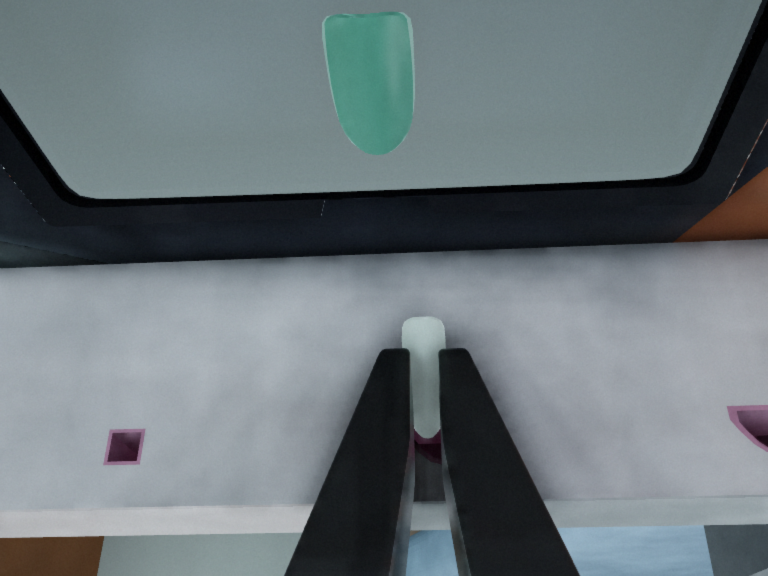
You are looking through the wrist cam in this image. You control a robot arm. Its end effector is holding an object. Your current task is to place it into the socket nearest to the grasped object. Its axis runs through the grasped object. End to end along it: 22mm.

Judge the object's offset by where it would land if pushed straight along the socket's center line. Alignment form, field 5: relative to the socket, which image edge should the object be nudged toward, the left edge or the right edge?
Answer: Right edge
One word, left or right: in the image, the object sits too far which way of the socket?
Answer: left
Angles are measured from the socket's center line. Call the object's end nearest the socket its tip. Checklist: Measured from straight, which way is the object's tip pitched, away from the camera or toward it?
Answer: The tip is pitched 25° toward the camera.
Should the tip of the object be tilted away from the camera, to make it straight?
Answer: Yes
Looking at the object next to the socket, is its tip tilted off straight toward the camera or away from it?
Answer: Its tip is tilted off toward the camera.
